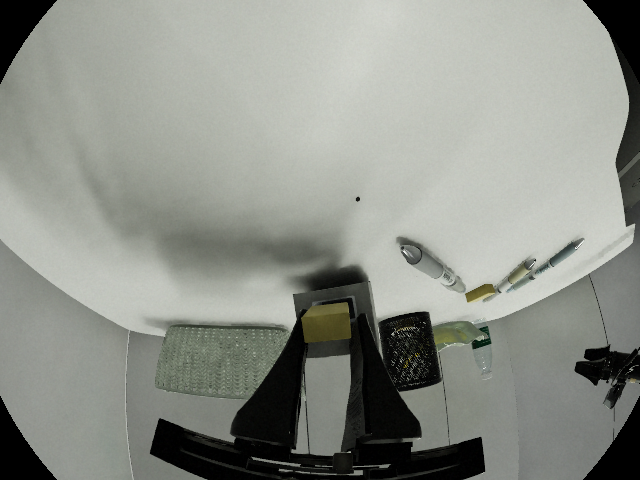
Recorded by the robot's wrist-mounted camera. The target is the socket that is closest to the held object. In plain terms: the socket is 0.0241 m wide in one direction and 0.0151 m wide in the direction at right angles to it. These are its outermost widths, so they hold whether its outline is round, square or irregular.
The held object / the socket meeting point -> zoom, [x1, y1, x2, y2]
[300, 270, 400, 370]
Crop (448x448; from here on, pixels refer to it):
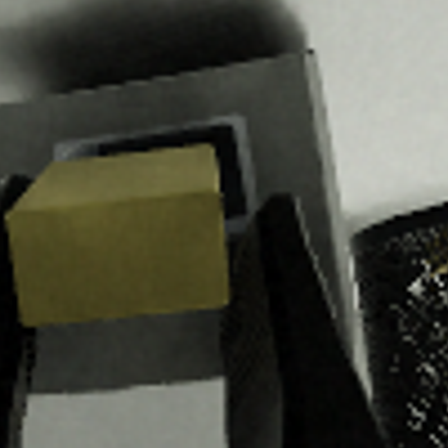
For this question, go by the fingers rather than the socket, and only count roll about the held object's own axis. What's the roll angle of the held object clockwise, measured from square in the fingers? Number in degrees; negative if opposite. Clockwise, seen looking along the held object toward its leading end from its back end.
-12
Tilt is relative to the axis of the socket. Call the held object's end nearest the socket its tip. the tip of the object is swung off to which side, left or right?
left
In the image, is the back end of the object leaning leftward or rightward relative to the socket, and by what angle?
Rightward, 9°
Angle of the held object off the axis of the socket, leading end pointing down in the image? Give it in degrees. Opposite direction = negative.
-5
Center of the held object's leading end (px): (135, 199)
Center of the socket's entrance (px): (155, 190)
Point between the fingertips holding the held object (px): (134, 235)
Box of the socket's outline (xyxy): [62, 122, 251, 254]
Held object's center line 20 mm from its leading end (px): (126, 234)
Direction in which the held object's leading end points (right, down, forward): [0.09, 0.11, 0.99]
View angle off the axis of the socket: 12 deg
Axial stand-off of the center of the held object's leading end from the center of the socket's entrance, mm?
Hard to tell from nearly end-on: about 6 to 23 mm. A look from the side would help.
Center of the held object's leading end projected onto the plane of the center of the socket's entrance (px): (151, 191)
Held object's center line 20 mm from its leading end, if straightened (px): (98, 218)
